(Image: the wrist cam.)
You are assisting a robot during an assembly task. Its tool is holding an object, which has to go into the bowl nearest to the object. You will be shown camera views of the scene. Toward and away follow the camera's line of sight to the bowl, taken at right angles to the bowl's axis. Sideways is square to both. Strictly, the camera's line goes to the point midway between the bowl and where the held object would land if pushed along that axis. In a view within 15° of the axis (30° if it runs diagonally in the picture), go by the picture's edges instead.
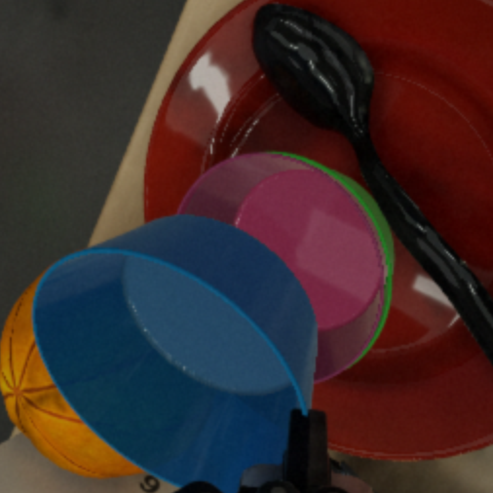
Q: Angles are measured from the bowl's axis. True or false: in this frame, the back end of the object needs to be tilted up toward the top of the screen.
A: True
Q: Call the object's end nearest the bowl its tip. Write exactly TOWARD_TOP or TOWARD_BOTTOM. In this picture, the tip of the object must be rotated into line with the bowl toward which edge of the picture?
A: TOWARD_BOTTOM
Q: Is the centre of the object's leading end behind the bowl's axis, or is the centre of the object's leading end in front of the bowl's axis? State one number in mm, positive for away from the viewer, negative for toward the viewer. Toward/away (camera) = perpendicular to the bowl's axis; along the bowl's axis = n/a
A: +6.3
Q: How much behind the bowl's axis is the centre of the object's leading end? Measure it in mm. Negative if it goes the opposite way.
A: +6.3
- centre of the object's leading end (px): [215, 307]
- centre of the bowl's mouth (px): [265, 271]
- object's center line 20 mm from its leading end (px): [193, 336]
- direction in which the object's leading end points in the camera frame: [0.43, -0.46, 0.78]
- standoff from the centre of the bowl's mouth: 42.0 mm
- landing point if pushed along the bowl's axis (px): [259, 282]
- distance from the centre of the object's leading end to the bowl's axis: 7.0 mm
